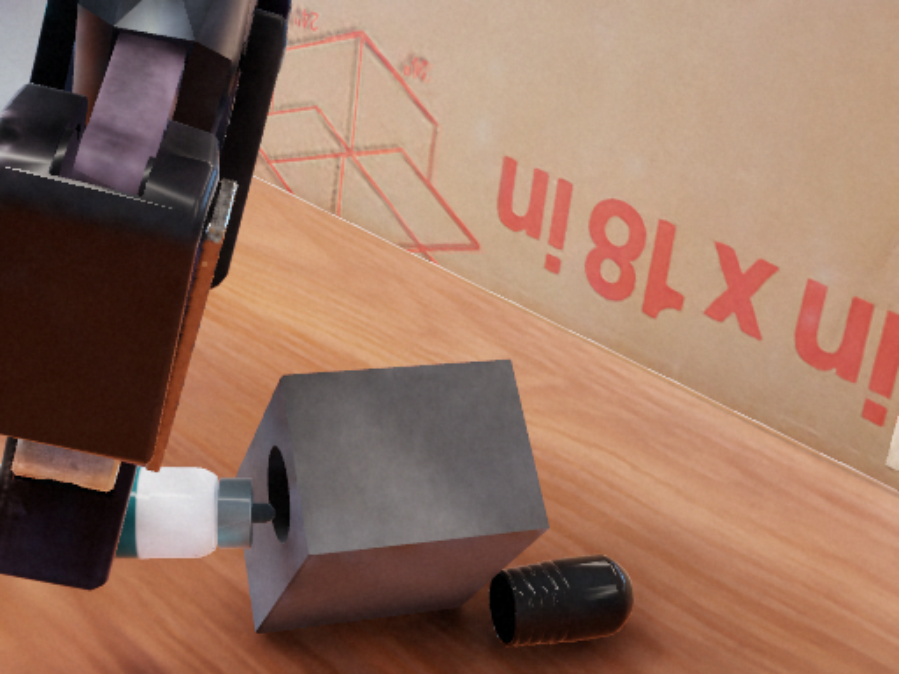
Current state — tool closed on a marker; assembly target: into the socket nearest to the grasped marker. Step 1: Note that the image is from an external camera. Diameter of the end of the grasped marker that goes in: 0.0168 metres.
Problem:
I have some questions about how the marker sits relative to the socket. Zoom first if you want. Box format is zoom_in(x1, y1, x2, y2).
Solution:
zoom_in(100, 390, 340, 630)
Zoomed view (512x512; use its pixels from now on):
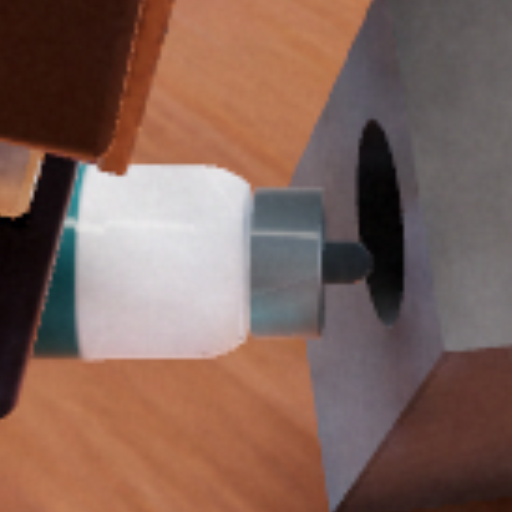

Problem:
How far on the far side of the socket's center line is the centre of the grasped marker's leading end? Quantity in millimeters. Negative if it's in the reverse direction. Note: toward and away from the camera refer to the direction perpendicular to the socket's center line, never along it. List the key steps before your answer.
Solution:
Leading end at (372, 262), socket at (379, 222)
Gap along the axis ≈ 1.4 mm
Pushed straight in, it lands at (387, 261)
Its miss has a component of 4.2 px to the near side
Scale that way ≈ 2.47 px/mm
Offset = 4.2 / 2.47 = 1.7 mm
Answer: -1.7

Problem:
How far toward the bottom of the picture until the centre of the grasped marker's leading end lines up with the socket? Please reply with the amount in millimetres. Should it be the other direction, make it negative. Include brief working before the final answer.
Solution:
Leading end at (372, 262), socket at (379, 222)
Gap along the axis ≈ 1.4 mm
Pushed straight in, it lands at (387, 261)
Its miss has a component of 39.0 px toward the bottom of the picture
Scale that way ≈ 11.51 px/mm
Offset = 39.0 / 11.51 = 3.4 mm
Answer: -3.4

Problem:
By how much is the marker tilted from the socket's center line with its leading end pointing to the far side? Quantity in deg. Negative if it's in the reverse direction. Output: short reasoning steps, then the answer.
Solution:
If it were straight, the marker would be seen about 78° from end-on
It's seen about 92° from end-on
Its tail end leans 92 - 78 = 14° to the far side, so its leading end points to the near side
Answer: -14

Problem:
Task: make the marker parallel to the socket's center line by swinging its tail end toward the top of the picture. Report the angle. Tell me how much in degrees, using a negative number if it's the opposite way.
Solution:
-6

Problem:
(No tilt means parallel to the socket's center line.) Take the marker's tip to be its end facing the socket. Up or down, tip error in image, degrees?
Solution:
Down 6°
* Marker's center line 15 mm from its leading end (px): (197, 262)
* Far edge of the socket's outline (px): (358, 225)
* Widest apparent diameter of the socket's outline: 208 px
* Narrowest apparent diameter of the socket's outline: 45 px
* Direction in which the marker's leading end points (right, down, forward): [1.00, 0.01, 0.08]
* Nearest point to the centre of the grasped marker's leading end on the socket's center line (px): (364, 224)
